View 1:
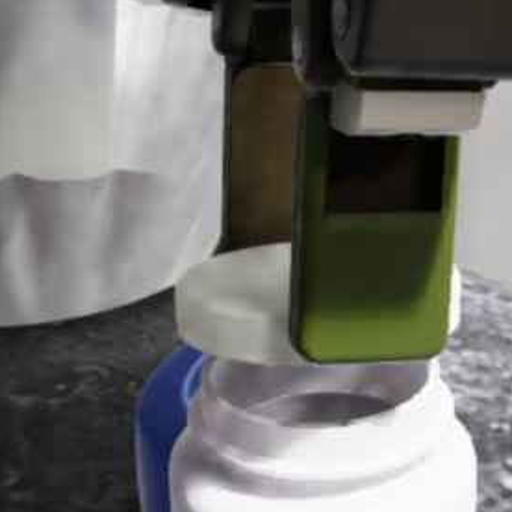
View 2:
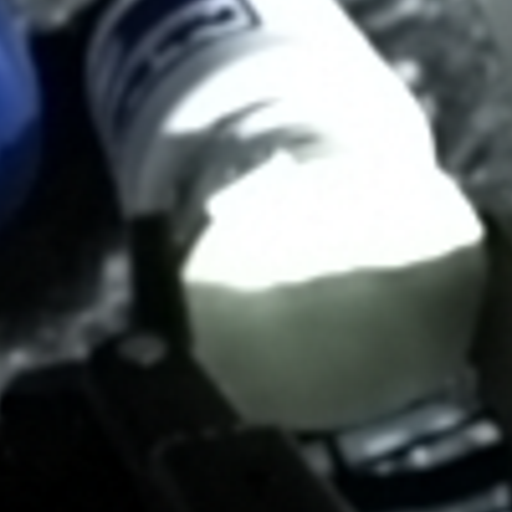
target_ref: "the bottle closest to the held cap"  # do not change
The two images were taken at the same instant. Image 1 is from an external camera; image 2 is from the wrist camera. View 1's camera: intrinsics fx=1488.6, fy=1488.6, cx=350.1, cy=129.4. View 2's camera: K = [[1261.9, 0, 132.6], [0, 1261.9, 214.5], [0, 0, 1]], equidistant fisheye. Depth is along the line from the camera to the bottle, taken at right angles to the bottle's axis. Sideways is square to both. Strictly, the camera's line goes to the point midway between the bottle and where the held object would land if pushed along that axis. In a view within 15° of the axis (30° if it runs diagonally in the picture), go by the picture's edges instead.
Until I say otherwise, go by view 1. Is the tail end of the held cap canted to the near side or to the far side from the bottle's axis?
Far side

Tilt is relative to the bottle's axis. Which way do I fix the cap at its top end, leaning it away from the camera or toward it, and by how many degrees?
Toward the camera, 8°

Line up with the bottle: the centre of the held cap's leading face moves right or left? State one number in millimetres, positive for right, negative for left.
0.0

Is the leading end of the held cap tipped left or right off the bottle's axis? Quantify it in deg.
1° right

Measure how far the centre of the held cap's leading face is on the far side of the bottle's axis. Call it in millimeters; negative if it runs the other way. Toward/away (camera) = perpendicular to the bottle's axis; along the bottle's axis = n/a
0.6

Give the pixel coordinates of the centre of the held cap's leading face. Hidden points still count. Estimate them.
x=319, y=321

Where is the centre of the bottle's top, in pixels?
x=320, y=369

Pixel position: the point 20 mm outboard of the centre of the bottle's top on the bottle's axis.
x=317, y=249

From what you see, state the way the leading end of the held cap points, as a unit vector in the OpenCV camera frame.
[0.03, 0.99, 0.16]

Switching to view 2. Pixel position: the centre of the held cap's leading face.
x=326, y=277

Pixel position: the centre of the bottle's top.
x=313, y=247

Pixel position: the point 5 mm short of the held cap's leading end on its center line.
x=332, y=297

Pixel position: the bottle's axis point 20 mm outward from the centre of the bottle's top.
x=357, y=329

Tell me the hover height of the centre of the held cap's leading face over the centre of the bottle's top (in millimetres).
7.9

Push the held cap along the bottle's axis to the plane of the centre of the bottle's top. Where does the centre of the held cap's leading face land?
x=309, y=247

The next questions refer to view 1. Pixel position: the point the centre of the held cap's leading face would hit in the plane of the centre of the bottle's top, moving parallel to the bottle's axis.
x=320, y=367

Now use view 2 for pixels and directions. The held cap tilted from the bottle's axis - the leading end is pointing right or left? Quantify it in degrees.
6° right

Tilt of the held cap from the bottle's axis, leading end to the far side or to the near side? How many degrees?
5° to the far side

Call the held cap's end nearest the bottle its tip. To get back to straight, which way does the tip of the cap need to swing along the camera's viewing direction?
Toward the camera
